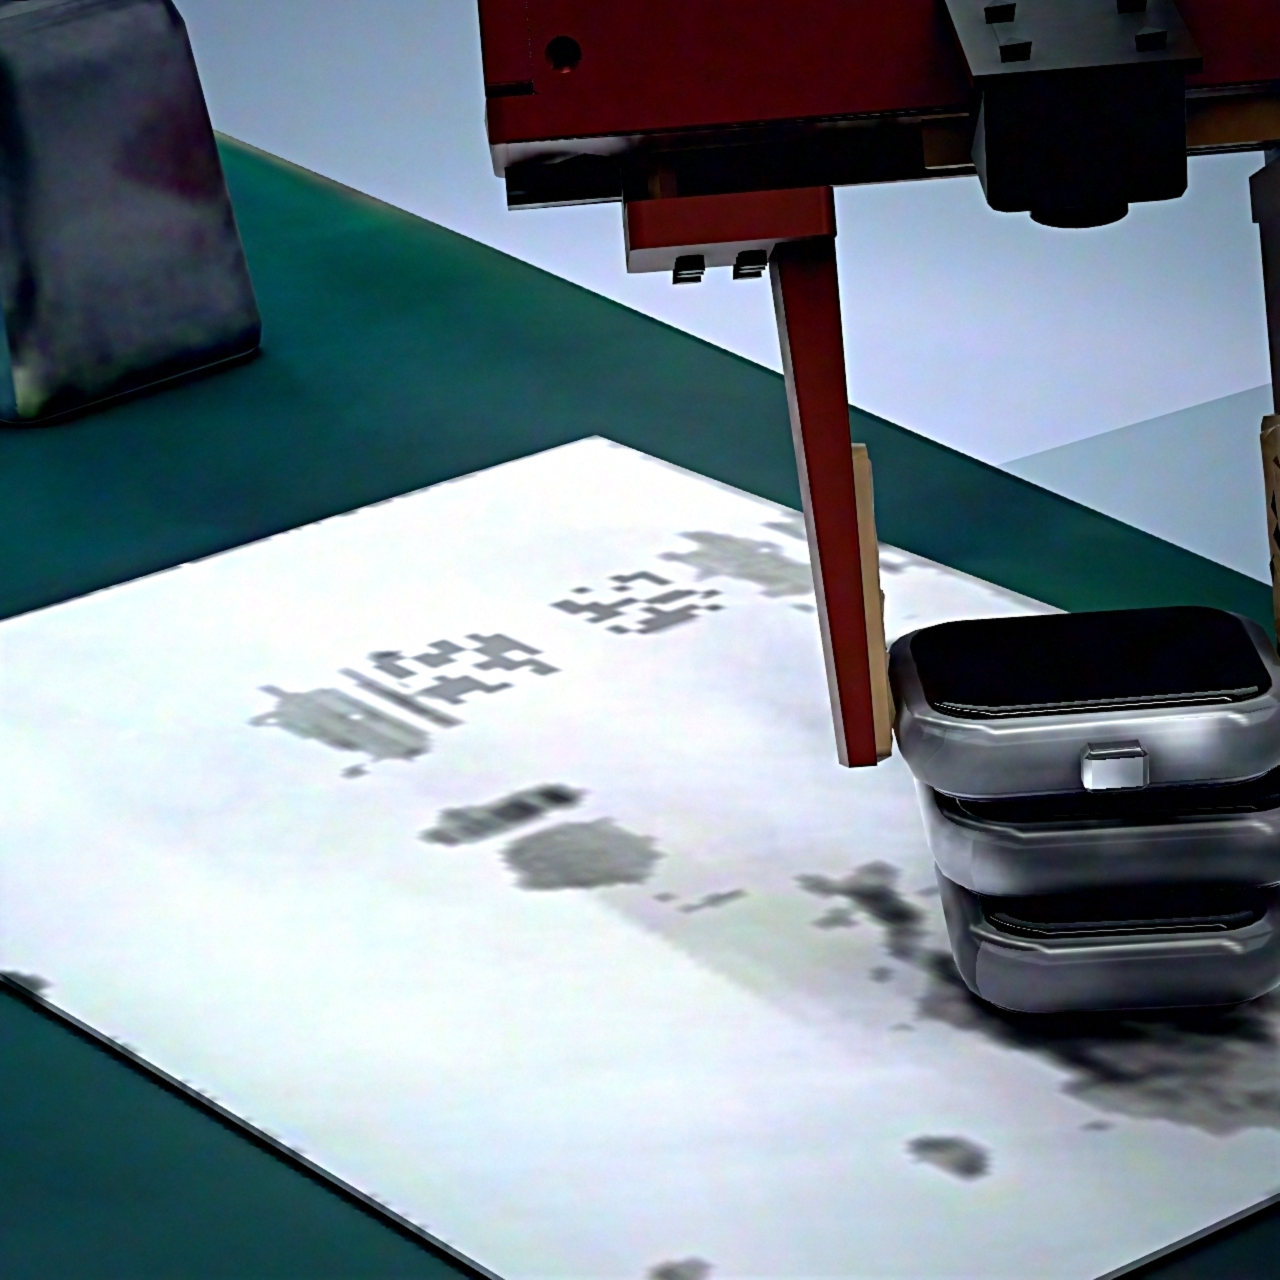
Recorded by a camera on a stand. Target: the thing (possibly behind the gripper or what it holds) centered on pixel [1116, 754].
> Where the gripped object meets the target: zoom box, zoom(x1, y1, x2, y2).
zoom(660, 430, 1280, 1050)
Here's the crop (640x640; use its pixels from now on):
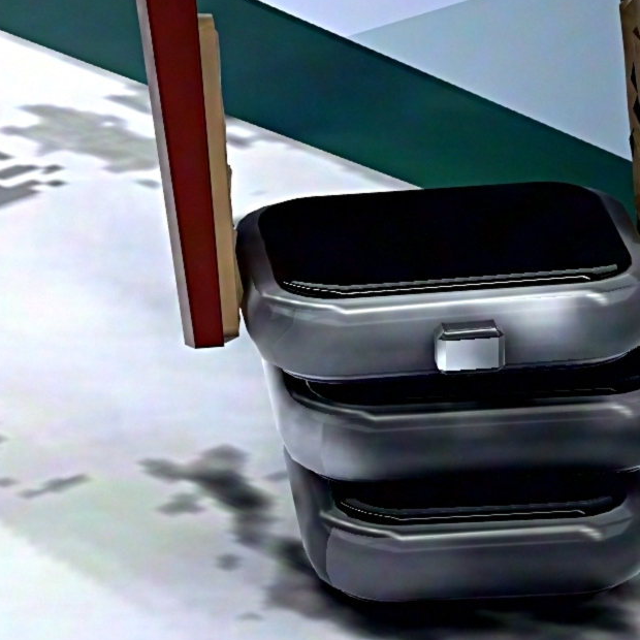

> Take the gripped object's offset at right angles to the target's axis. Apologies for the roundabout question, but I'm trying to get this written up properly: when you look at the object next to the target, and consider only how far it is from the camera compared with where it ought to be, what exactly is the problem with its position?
It's too close to the camera

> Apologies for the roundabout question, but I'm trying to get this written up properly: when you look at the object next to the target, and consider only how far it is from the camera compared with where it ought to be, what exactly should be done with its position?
Move it farther from the camera

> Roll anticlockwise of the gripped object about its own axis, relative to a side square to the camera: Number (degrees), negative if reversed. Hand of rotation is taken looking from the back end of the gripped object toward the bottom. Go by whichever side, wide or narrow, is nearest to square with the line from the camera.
7

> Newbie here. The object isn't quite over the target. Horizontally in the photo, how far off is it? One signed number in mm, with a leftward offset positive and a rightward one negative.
+3.3 mm

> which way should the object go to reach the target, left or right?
right

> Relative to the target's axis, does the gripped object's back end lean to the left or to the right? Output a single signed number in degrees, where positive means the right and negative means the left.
-1

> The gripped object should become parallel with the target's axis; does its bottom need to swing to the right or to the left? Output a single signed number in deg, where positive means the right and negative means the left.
-1
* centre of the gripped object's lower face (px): (444, 338)
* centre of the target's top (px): (470, 334)
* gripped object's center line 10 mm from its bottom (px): (442, 263)
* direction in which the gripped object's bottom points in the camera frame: [0.05, 0.94, 0.33]
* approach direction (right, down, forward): [0.03, 0.93, 0.37]
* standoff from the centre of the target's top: 1.8 mm
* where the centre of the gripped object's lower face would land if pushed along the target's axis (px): (444, 351)
